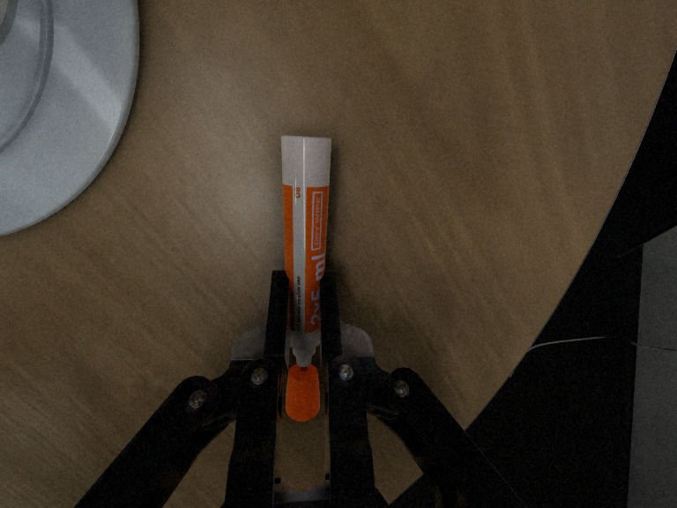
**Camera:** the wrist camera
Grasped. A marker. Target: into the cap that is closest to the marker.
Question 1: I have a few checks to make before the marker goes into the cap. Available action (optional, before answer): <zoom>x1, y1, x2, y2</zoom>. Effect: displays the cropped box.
<zoom>260, 300, 360, 400</zoom>
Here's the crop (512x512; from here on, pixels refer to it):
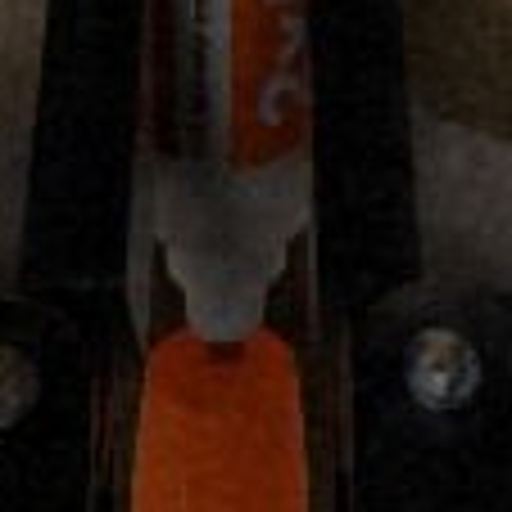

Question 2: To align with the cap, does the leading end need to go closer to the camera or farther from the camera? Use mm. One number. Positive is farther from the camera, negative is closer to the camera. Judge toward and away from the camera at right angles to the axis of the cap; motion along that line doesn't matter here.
2.1

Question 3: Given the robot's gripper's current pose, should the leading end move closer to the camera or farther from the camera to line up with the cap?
Farther

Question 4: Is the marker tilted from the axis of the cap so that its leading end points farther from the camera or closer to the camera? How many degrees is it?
Farther, 5°

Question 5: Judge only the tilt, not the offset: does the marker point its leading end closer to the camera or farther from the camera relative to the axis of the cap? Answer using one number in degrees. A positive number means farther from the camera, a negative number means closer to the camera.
5

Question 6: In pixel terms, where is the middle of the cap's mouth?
(221, 365)

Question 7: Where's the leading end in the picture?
(224, 356)

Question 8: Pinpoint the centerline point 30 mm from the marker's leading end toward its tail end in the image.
(227, 103)

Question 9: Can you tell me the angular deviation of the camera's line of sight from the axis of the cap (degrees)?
51°

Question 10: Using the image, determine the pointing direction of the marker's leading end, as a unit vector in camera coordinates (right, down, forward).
[-0.05, 0.93, 0.37]

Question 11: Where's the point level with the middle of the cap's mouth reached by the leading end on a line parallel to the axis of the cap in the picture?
(224, 379)

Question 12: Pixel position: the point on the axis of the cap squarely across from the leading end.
(222, 342)
